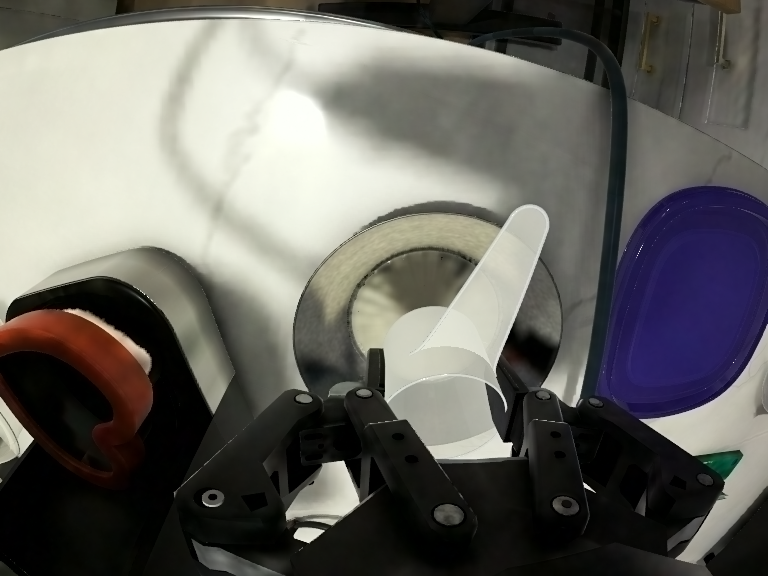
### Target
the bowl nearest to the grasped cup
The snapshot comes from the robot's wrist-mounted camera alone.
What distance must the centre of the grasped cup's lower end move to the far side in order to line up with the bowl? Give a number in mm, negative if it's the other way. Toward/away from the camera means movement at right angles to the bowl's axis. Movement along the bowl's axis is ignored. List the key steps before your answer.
Leading end at [430, 344], bowl at [432, 350]
Gap along the axis ≈ 4.5 mm
Pushed straight in, it lands at [429, 339]
Its miss has a component of 11.1 px to the near side
Scale that way ≈ 1.77 px/mm
Offset = 11.1 / 1.77 = 6.3 mm
Answer: 6.3

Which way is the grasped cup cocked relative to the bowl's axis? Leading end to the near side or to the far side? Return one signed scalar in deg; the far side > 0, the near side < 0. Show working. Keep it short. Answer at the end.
If it were straight, the grasped cup would be seen about 33° from end-on
It's seen about 38° from end-on
Its back end leans 38 - 33 = 5° to the far side, so its leading end points to the near side
Answer: -5

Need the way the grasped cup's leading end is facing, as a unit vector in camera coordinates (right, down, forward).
[-0.01, -0.49, 0.87]

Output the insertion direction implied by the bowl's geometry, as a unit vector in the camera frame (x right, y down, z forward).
[-0.01, -0.41, 0.91]
